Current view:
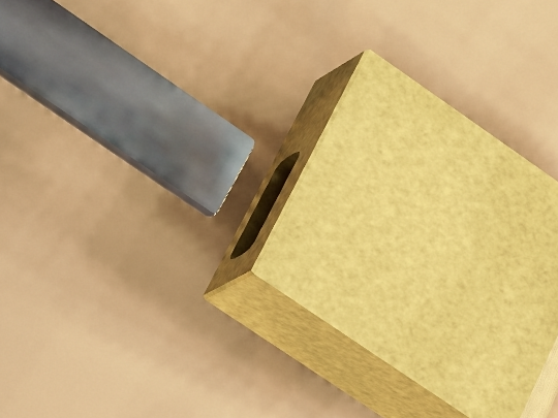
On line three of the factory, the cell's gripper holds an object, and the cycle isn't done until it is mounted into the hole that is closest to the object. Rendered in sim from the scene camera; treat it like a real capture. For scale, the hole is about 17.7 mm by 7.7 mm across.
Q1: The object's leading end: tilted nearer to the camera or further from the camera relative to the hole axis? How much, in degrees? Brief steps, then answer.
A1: If it were straight, the object would be seen about 77° from end-on
It's seen about 76° from end-on
Its tail end leans 77 - 76 = 1° nearer to the camera, so its leading end points further from the camera
=> further, 1°

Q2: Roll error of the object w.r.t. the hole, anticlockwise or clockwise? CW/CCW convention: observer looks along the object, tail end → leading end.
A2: clockwise

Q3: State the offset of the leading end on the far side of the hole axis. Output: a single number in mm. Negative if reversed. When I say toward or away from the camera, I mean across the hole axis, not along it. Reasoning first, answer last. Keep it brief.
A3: Leading end at (234, 180), hole at (265, 205)
Gap along the axis ≈ 8.0 mm
Pushed straight in, it lands at (281, 212)
Its miss has a component of 17.8 px nearer to the camera
Scale that way ≈ 1.79 px/mm
Offset = 17.8 / 1.79 = 9.9 mm
=> -9.9

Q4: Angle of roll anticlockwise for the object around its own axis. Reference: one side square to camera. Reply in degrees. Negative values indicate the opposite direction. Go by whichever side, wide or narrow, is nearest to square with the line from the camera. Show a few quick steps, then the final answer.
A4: Across its leading end, its midline runs from (212, 219) to (255, 142)
Square to the camera, that would run from (207, 220) to (261, 141)
So it's rolled about 24° anticlockwise
=> 24

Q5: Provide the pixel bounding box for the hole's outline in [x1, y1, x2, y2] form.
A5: [231, 151, 298, 259]

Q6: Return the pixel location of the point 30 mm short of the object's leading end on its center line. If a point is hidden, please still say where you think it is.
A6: (53, 56)

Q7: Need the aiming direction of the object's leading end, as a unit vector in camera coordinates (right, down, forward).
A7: [0.78, 0.55, 0.31]

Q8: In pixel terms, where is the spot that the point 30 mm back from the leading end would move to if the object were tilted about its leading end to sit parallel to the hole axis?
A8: (52, 57)
